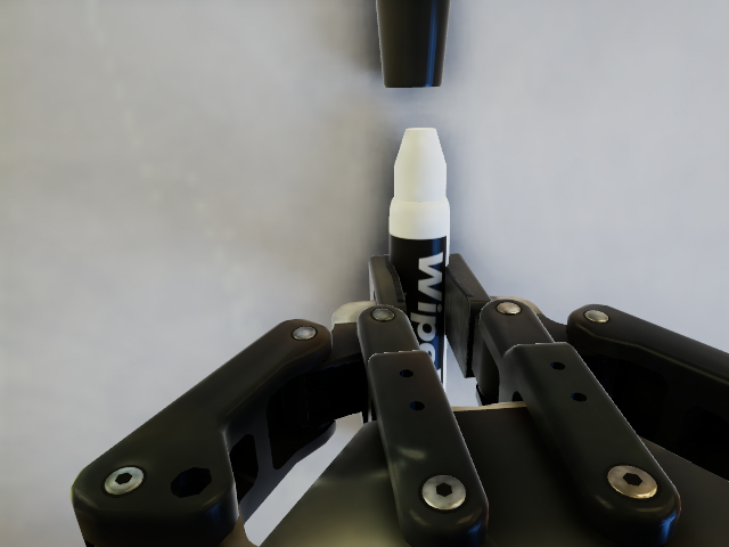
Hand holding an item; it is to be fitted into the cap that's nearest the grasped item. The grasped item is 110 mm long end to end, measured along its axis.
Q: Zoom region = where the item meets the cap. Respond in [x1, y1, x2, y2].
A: [260, 0, 570, 310]
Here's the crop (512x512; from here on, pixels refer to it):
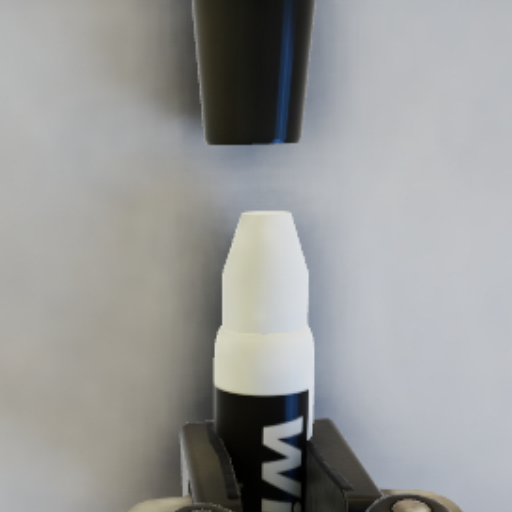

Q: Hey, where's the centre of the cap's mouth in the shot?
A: (252, 141)

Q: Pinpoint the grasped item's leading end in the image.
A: (266, 212)

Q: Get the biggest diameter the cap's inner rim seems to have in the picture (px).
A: 92

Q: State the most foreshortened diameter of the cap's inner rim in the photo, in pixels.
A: 3

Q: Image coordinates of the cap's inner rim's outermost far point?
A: (253, 139)

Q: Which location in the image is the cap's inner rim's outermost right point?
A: (299, 140)

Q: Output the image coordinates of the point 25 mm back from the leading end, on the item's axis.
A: (263, 362)

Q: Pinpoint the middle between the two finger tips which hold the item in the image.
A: (255, 467)

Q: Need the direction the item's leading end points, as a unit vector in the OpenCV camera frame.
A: [-0.02, -0.95, -0.32]

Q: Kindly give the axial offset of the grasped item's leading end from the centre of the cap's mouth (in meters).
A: 0.0112

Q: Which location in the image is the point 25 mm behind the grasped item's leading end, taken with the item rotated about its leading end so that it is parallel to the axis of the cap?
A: (263, 361)

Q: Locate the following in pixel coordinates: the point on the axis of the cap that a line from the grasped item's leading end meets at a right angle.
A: (252, 213)

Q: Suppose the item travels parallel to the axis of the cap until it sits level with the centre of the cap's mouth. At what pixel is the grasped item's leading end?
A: (267, 140)

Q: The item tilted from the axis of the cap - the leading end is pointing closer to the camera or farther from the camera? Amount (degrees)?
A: 2° farther

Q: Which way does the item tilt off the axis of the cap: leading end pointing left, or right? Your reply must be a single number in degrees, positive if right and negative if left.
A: 0
